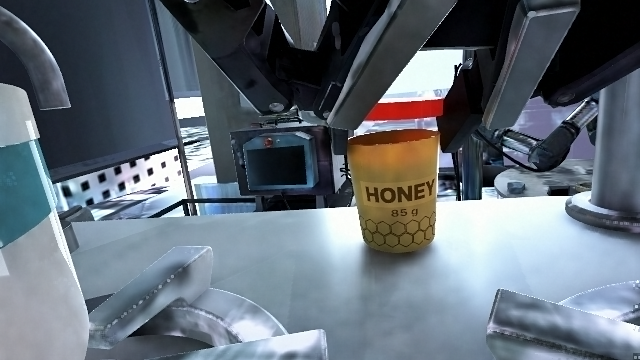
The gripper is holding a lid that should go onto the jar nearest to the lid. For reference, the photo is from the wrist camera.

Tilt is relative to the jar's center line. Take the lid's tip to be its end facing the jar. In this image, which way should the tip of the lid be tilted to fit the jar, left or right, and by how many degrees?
Right, 3 degrees
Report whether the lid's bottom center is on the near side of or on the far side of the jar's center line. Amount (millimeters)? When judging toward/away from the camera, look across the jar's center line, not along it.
Unclear from this view: probably between 5.0 mm to the near side and 9.0 mm to the far side. A closer look or another angle would help.
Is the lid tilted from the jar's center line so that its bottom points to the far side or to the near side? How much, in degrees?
1 deg to the near side
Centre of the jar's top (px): (390, 135)
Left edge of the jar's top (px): (344, 139)
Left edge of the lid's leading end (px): (339, 117)
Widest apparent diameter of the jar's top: 97 px
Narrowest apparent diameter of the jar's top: 14 px
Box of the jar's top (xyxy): [344, 128, 440, 144]
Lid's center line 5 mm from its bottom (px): (390, 105)
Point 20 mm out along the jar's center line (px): (388, 93)
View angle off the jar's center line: 81 deg
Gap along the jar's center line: 8.8 mm
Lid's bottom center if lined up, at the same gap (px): (389, 117)
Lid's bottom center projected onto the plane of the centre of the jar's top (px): (391, 133)
